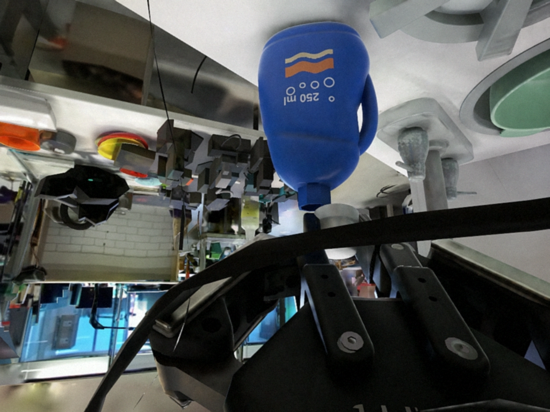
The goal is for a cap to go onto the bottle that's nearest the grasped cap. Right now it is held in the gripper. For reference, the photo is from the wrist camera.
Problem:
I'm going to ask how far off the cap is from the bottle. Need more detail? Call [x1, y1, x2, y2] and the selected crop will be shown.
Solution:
[260, 160, 380, 280]
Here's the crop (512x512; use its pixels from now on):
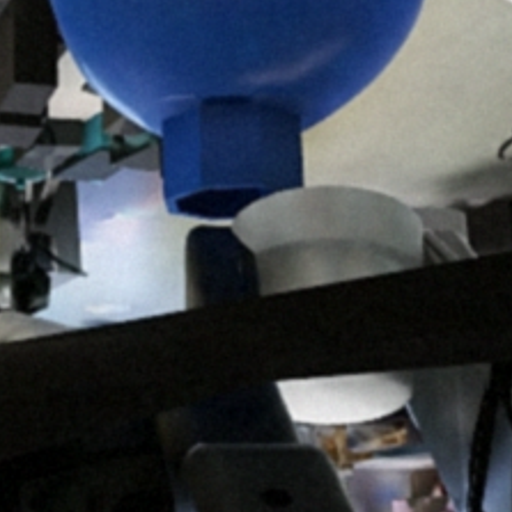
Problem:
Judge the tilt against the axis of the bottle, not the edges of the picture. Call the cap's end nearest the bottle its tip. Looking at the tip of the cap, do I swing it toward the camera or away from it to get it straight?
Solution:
Toward
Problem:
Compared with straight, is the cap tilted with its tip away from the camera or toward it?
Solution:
It's tilted with its tip away from the camera.
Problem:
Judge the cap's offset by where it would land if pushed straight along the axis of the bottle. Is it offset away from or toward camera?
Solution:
Toward
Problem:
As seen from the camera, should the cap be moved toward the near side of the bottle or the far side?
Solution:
far
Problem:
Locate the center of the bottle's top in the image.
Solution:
(234, 203)
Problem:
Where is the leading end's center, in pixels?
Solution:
(324, 231)
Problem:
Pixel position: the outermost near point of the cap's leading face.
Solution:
(325, 182)
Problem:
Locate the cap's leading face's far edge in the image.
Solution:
(323, 274)
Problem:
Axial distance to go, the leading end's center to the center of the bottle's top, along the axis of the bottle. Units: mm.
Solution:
5.0 mm
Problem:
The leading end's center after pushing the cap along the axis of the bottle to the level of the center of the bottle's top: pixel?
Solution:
(322, 194)
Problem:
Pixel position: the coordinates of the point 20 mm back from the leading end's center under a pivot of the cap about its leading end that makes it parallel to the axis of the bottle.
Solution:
(333, 383)
